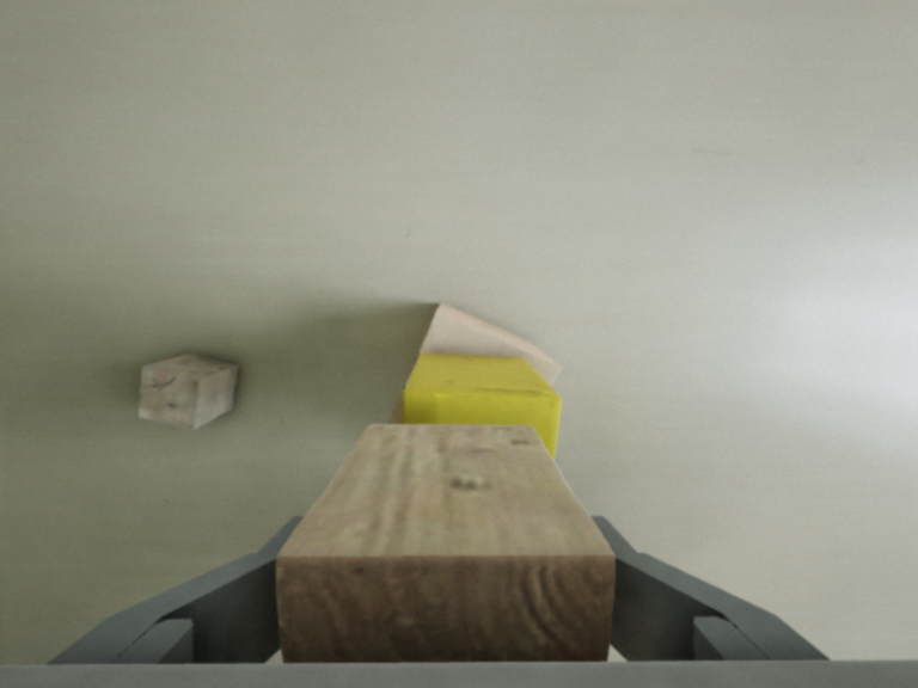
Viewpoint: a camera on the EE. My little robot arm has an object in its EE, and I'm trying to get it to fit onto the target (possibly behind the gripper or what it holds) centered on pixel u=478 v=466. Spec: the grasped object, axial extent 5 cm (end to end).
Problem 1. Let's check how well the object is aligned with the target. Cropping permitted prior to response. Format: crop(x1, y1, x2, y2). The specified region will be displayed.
crop(160, 258, 590, 688)
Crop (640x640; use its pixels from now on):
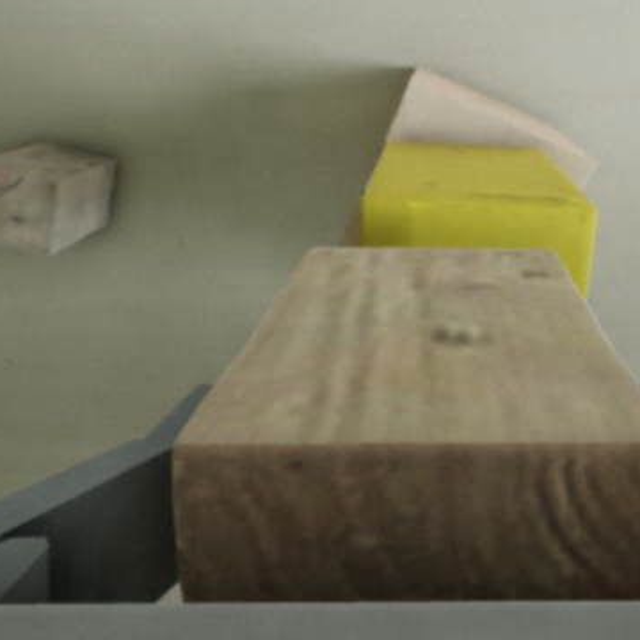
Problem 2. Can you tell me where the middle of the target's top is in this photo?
[473, 310]
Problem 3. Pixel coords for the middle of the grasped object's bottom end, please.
[431, 358]
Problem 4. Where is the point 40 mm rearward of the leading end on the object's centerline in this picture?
[427, 557]
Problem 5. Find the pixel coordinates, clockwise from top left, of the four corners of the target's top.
[359, 197], [600, 207], [574, 411], [356, 404]
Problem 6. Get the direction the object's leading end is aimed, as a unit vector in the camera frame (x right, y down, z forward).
[-0.02, -0.12, 0.99]
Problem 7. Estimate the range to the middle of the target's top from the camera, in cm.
12.8 cm
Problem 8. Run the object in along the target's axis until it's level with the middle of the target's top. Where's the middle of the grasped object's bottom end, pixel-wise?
[432, 300]
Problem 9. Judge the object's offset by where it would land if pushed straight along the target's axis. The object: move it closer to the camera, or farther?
Farther
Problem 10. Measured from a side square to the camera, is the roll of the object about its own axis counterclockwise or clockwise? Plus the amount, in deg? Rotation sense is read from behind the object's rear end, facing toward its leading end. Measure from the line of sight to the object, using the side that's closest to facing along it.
counterclockwise, 0.7°
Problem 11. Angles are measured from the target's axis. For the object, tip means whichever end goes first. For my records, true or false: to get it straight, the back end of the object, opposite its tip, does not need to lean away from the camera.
False
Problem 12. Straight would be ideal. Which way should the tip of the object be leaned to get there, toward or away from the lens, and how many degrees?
Toward the lens, 4.5°
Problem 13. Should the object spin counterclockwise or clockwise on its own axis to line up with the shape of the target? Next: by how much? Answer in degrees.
clockwise, 2.3°
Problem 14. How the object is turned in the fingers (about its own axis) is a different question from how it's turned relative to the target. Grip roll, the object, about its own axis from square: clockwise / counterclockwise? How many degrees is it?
clockwise, 0.2°
